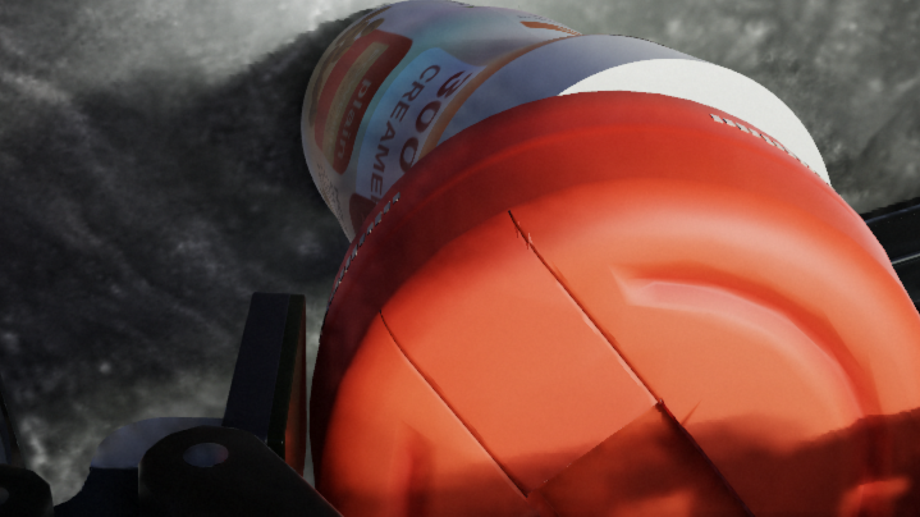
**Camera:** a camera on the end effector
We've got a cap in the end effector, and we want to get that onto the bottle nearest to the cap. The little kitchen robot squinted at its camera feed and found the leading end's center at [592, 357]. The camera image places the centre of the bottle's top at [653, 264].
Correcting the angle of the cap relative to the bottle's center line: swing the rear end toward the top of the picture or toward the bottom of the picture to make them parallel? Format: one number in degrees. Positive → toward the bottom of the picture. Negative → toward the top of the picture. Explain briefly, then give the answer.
Leading end at [592, 357]
30 mm back along its center line: [634, 489]
If it were straight, that would be at [693, 446]
The difference has a component of 41.6 px toward the bottom of the picture
At about 8.42 px/mm, that's 41.6 / 8.42 = 4.9 mm
Its rear end leans asin(4.9 / 30) = 9° that way, so its leading end points toward the top of the picture
Answer: -9
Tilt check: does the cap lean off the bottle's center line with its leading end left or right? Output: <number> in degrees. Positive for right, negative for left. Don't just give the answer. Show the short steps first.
Leading end at [592, 357]
30 mm back along its center line: [634, 489]
If it were straight, that would be at [693, 446]
The difference has a component of 53.8 px left
At about 8.32 px/mm, that's 53.8 / 8.32 = 6.5 mm
Its rear end leans asin(6.5 / 30) = 13° that way, so its leading end points right
Answer: 13
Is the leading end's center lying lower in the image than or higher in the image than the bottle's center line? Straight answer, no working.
Lower
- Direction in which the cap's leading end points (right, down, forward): [-0.01, -0.33, 0.94]
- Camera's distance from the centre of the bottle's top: 21.2 cm
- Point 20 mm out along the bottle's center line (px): [710, 299]
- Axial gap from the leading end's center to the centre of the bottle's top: 33.0 mm
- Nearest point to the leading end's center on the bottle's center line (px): [754, 326]
